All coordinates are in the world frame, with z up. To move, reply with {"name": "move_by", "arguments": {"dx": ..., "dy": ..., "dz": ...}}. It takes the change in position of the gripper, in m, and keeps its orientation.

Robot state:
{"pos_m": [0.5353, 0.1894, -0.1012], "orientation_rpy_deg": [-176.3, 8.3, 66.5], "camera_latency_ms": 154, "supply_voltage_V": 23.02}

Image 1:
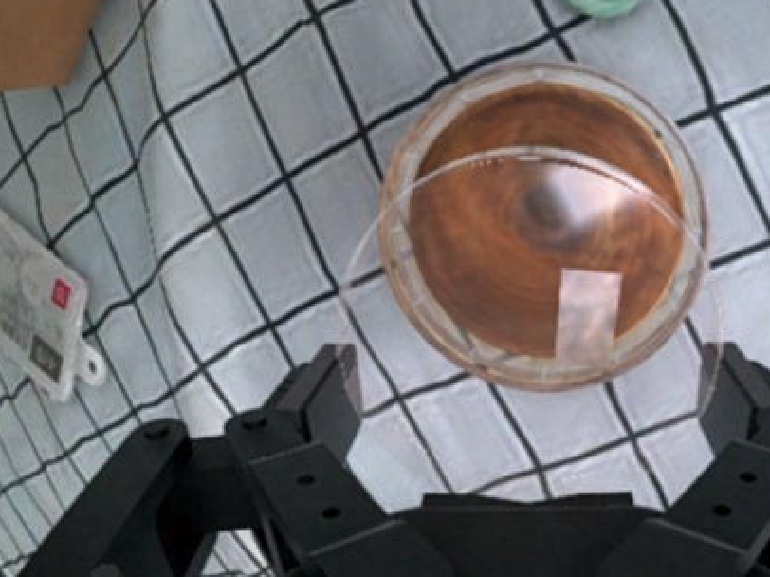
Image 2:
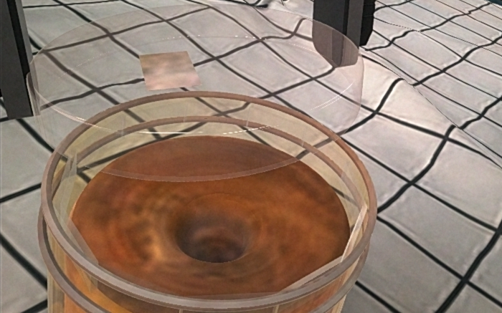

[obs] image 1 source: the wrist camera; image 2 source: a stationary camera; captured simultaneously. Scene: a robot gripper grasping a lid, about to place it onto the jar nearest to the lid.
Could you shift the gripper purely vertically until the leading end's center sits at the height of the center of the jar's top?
{"name": "move_by", "arguments": {"dx": 0.0000, "dy": 0.0000, "dz": -0.0118}}
